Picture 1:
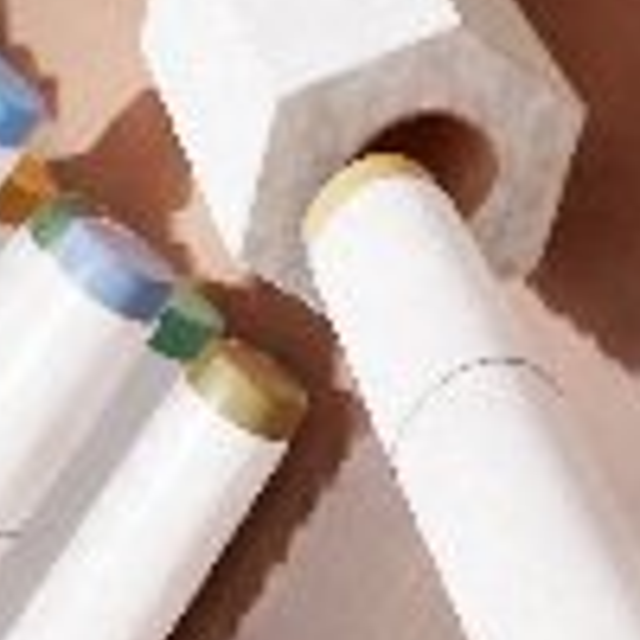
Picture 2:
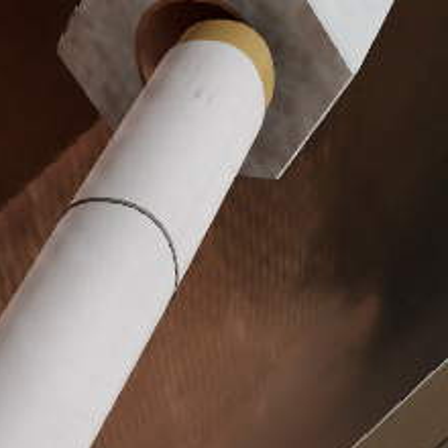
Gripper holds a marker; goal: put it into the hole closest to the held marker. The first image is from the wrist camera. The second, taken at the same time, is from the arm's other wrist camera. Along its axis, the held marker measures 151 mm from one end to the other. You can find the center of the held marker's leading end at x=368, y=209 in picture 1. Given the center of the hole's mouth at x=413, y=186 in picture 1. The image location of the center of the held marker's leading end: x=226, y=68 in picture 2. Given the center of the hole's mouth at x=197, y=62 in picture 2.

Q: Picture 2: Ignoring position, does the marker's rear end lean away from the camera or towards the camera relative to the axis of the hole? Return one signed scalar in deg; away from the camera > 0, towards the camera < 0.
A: -1

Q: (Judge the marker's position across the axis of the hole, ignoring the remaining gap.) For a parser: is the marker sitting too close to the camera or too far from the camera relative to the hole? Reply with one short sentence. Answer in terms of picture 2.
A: It is too close to the camera.

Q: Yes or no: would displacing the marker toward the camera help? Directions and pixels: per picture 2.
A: No
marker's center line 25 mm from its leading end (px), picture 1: x=440, y=356
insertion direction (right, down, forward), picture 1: [-0.38, -0.53, 0.76]
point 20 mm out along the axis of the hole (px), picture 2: x=140, y=161
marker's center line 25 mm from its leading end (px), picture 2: x=152, y=195
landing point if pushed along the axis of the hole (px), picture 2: x=240, y=44
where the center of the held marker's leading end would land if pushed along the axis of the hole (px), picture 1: x=355, y=182

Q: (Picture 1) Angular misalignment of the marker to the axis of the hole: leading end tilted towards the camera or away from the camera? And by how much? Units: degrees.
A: 0°
